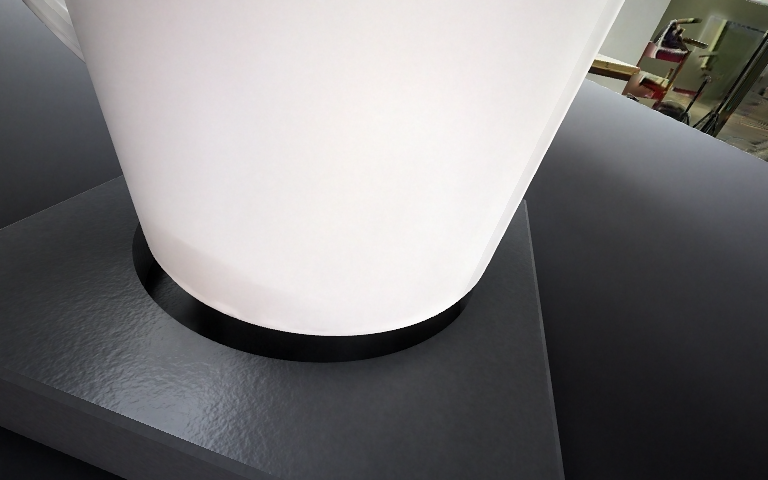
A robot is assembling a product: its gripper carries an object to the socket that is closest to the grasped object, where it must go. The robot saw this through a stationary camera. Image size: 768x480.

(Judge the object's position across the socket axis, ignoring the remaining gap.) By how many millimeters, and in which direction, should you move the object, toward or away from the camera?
3 mm away from the camera

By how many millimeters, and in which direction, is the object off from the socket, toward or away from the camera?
3 mm toward the camera

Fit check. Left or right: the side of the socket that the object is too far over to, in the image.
Right
